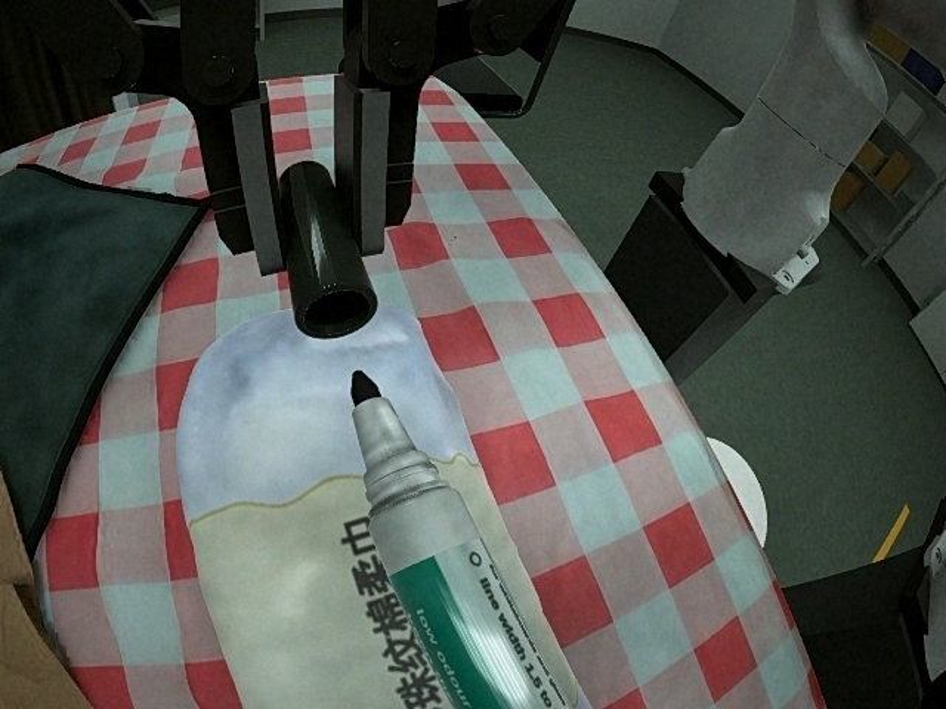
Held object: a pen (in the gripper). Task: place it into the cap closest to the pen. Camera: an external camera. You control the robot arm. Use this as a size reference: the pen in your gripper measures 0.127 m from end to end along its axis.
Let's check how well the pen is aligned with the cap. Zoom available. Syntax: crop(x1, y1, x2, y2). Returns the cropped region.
crop(170, 240, 490, 560)
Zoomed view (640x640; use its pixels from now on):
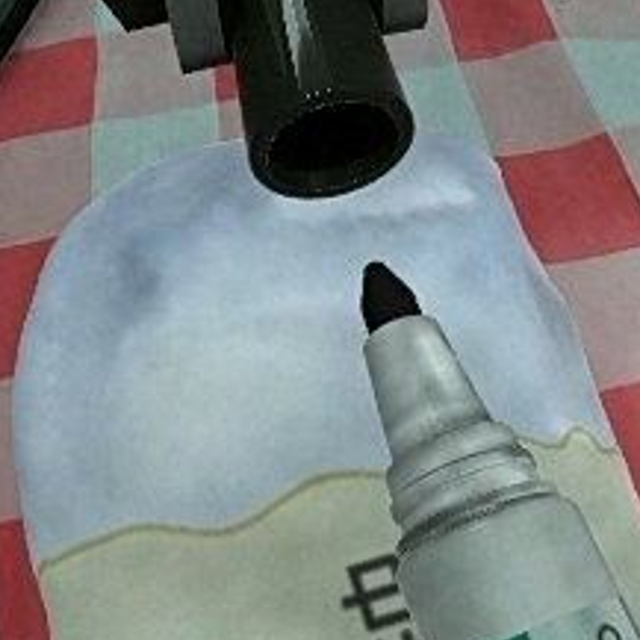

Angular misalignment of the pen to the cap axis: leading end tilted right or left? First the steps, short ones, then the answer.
Leading end at x=373, y=265
30 mm back along its center line: x=501, y=575
If it were straight, that would be at x=483, y=582
The difference has a component of 19.8 px right
At about 12.62 px/mm, that's 19.8 / 12.62 = 1.6 mm
Its tail end leans asin(1.6 / 30) = 3° that way, so its leading end points left
Final answer: Left

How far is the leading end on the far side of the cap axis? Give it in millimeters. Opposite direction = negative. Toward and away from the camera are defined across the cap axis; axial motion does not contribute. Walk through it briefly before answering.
Leading end at x=373, y=265, cap at x=333, y=148
Gap along the axis ≈ 11.5 mm
Pushed straight in, it lands at x=343, y=166
Its miss has a component of 19.8 px to the far side
Scale that way ≈ 6.17 px/mm
Offset = 19.8 / 6.17 = 3.2 mm
Final answer: 3.2

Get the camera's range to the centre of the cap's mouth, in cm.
8.5 cm

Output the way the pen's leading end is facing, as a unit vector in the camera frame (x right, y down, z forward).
[-0.43, -0.79, 0.43]

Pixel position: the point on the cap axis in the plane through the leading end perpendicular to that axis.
x=363, y=250
